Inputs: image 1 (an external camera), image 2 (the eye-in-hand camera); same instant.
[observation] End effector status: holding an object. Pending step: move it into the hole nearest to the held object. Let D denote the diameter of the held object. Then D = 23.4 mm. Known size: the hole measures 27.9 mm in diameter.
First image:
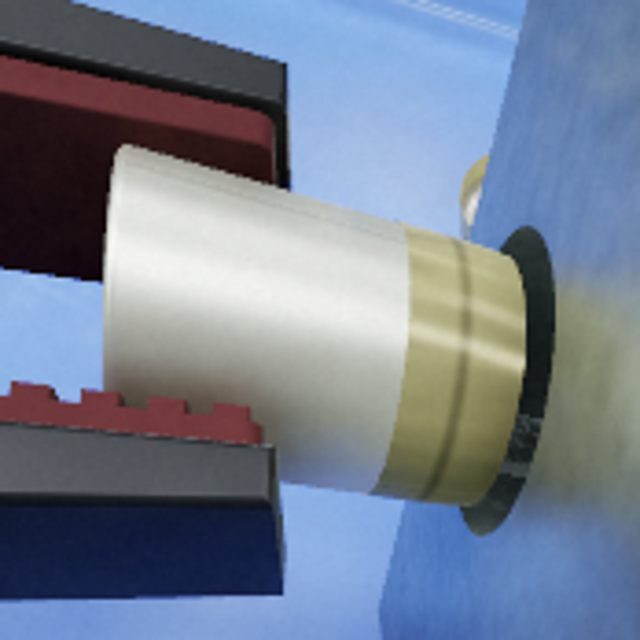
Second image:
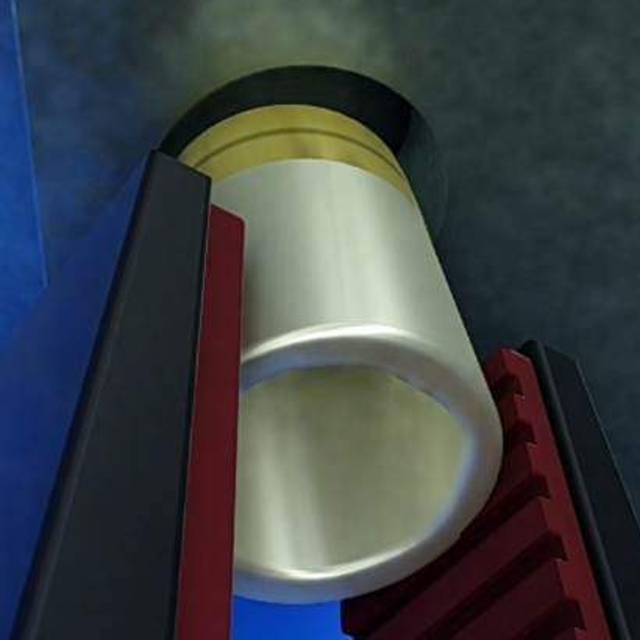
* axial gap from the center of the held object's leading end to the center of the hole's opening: 1.1 mm
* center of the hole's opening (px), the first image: (496, 387)
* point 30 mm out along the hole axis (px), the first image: (132, 309)
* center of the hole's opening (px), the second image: (299, 203)
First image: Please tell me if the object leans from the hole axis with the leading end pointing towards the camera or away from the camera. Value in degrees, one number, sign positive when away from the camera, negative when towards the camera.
1
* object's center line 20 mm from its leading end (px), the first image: (254, 337)
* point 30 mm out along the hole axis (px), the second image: (339, 456)
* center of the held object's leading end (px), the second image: (283, 217)
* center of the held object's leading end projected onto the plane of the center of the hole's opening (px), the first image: (491, 386)
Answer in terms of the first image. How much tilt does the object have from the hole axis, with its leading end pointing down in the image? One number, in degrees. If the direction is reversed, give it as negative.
0
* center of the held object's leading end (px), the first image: (480, 384)
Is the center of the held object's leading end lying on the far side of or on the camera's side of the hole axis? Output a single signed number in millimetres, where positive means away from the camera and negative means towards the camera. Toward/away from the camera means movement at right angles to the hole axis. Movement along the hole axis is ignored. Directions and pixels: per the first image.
1.6
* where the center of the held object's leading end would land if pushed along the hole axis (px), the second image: (283, 210)
